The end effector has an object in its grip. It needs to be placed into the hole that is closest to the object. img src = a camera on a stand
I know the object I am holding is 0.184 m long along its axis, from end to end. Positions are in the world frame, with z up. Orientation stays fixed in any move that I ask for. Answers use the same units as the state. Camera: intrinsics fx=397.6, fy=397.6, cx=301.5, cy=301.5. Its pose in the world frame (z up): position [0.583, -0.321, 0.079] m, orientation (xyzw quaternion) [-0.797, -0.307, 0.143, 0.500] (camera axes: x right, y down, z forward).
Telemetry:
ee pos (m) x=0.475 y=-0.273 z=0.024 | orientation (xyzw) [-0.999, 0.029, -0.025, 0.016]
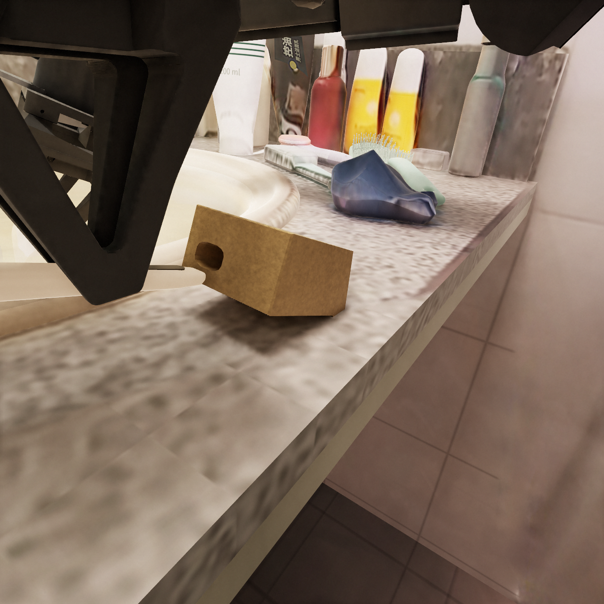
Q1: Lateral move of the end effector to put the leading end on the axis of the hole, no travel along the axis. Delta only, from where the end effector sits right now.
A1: x=-0.002 y=0.002 z=0.007
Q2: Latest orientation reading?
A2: [-0.999, 0.029, -0.025, 0.016]
